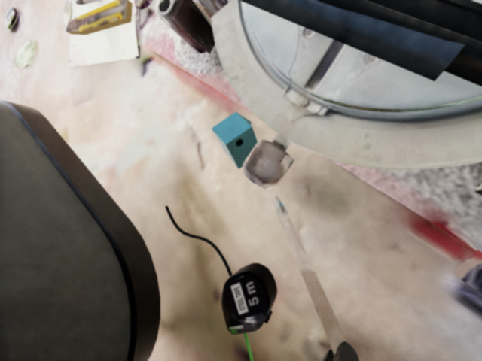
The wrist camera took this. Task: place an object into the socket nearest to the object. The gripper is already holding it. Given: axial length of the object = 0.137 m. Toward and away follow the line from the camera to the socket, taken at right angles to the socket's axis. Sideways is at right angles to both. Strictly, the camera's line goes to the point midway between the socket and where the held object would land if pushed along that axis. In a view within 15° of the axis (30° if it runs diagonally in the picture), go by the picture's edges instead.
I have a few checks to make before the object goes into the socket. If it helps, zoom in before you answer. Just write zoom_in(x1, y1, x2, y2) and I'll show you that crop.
zoom_in(200, 120, 320, 240)
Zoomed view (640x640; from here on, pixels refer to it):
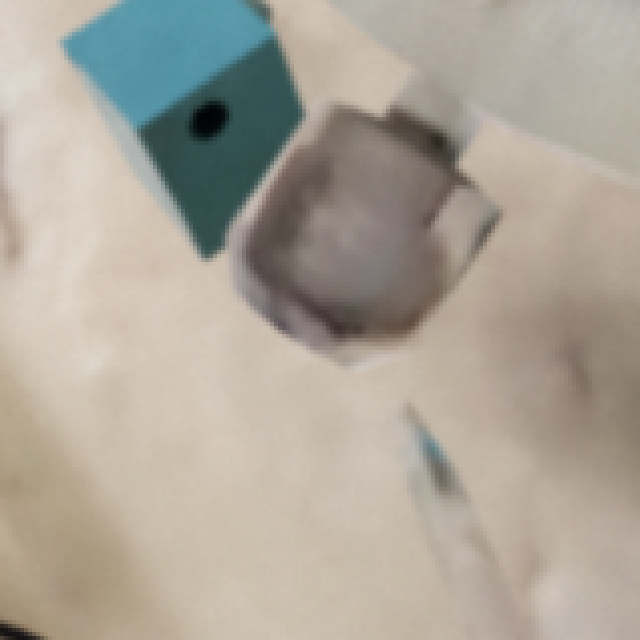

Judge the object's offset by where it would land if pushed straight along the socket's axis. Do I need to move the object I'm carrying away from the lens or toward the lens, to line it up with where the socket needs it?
I need to move it toward the lens.

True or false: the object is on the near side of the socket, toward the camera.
False

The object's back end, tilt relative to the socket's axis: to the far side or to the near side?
Near side

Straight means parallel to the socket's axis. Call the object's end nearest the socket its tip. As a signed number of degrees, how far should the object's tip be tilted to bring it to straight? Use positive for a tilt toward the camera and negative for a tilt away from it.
+22°

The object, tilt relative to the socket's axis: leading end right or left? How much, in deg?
Right, 11 degrees

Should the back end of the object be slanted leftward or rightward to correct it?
It should be slanted rightward.

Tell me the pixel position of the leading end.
[401, 411]

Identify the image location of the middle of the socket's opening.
[209, 120]

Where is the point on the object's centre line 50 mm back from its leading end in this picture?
[495, 627]

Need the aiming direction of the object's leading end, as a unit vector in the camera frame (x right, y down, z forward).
[-0.14, -0.54, 0.83]

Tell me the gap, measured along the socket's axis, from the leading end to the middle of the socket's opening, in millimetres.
80.7 mm

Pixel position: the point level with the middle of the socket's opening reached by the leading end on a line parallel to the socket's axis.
[179, 158]

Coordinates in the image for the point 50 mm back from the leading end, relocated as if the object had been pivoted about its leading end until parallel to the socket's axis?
[599, 635]
